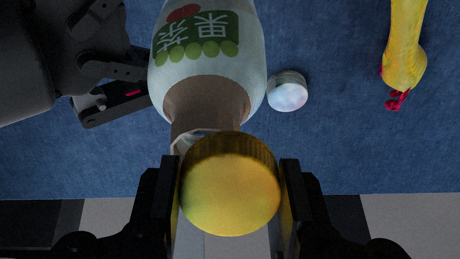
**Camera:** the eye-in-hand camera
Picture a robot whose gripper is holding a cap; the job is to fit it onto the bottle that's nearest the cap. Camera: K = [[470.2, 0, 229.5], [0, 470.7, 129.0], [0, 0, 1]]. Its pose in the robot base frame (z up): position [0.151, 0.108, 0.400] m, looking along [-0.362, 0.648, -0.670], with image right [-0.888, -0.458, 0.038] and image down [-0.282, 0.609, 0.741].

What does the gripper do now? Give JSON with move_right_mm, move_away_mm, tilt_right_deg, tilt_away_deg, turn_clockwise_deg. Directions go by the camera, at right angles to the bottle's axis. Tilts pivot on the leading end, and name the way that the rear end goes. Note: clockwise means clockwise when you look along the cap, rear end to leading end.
{"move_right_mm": -9.9, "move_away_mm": 17.2, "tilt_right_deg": 2, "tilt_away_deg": 20, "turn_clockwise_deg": 0}
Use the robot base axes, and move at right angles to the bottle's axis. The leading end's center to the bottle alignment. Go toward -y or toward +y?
+y
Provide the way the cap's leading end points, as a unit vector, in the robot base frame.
[-0.18, 0.29, -0.94]
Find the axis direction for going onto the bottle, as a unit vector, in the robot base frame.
[0.00, 0.00, -1.00]
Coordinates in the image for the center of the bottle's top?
(205, 152)
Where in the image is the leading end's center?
(229, 172)
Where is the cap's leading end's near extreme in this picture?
(229, 129)
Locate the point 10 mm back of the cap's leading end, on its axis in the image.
(229, 187)
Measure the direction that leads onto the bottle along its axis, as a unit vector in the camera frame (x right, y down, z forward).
[-0.04, -0.74, 0.67]
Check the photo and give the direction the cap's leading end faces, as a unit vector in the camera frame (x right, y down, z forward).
[-0.01, -0.47, 0.88]
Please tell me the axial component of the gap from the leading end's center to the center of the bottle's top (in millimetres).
25
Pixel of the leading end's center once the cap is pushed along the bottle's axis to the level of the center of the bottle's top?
(227, 126)
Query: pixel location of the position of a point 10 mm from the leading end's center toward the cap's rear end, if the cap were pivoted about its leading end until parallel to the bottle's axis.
(230, 193)
